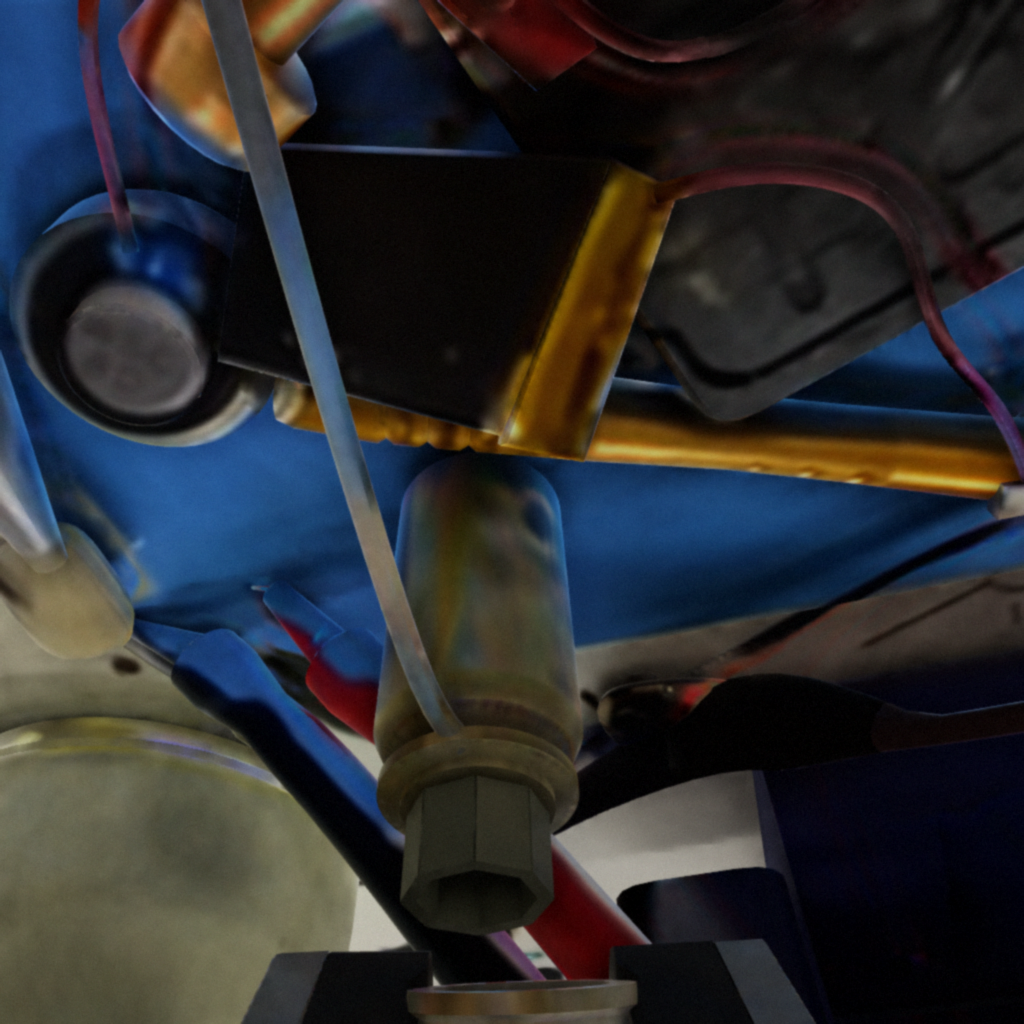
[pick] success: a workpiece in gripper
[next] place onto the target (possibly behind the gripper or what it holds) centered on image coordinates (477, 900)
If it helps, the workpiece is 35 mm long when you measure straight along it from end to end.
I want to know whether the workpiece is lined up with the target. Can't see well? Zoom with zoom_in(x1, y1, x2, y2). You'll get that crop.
zoom_in(320, 584, 760, 1024)
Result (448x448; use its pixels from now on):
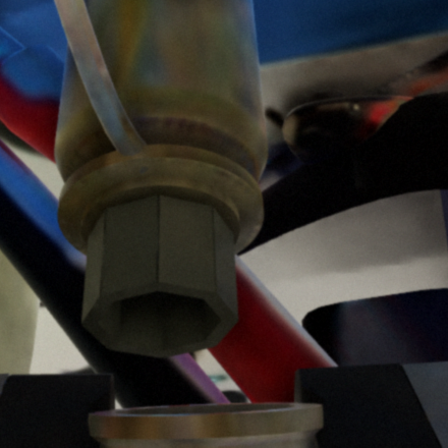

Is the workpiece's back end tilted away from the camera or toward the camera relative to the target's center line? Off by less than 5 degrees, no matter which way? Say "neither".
Away

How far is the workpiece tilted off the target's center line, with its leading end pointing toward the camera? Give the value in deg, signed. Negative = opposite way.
+24

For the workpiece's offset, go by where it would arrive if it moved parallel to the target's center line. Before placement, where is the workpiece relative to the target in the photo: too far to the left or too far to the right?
It's too far to the right.

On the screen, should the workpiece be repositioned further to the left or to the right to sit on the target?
It should be repositioned further to the left.

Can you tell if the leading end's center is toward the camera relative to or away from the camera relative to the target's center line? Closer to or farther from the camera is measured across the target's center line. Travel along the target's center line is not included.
Away

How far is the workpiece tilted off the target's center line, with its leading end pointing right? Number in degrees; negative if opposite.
-1

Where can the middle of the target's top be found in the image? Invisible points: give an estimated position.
[160, 322]

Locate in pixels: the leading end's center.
[205, 408]

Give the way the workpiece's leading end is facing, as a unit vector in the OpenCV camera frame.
[-0.03, -0.89, 0.45]

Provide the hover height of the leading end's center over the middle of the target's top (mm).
6 mm

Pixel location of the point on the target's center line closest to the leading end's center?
[159, 396]

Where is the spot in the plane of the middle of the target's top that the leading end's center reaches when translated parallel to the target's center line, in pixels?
[203, 335]
